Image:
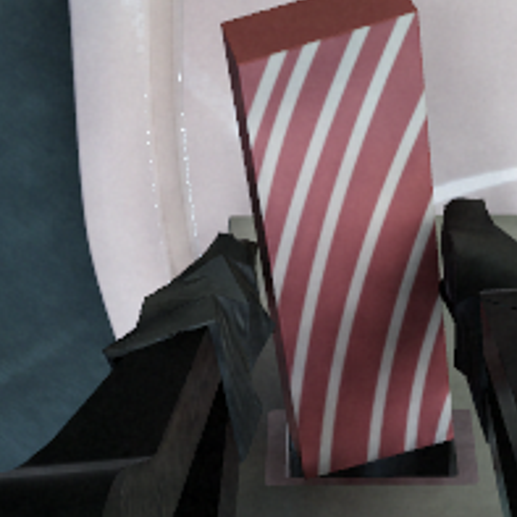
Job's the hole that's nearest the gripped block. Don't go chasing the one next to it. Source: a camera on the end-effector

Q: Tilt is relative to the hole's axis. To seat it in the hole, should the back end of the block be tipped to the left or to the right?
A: right

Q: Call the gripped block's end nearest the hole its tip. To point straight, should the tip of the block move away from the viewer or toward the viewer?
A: toward

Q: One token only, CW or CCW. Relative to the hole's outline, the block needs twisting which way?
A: CW

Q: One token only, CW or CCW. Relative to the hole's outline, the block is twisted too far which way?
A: CCW

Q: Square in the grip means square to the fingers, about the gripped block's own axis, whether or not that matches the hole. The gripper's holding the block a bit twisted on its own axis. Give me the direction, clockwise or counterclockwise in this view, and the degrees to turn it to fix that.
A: Clockwise, 15°

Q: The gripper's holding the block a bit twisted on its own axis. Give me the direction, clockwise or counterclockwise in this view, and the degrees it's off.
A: Counterclockwise, 15°

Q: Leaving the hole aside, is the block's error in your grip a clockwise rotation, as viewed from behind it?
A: No
